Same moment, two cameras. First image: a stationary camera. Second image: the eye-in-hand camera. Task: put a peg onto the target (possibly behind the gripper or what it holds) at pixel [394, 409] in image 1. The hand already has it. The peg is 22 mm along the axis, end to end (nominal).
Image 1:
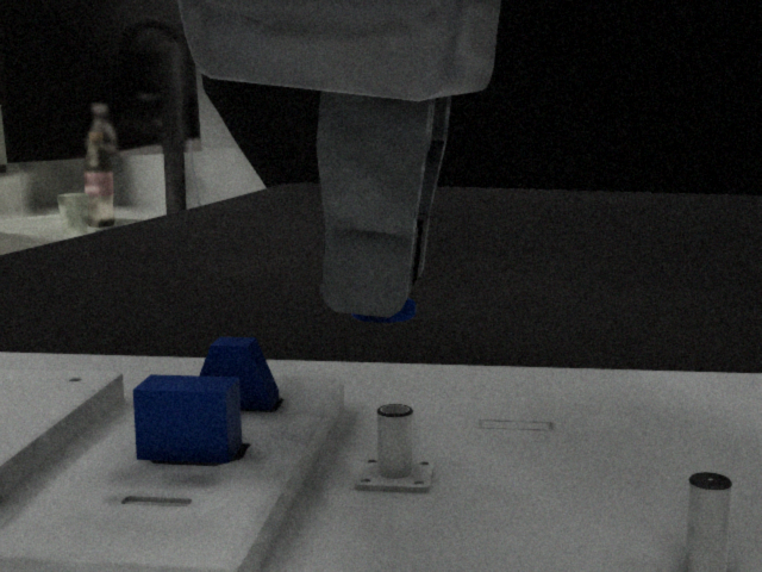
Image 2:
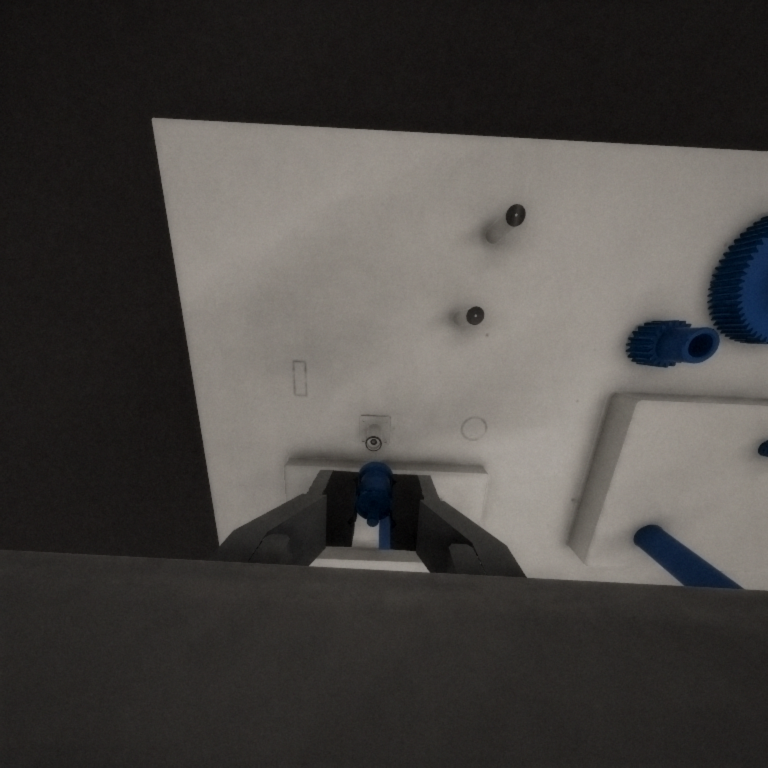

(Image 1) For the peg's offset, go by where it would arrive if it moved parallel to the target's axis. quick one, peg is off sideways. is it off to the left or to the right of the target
to the left
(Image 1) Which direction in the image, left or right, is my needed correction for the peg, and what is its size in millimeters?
Right, 2.5 mm
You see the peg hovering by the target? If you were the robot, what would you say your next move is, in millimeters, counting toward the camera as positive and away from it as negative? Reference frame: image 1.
-1.8 mm
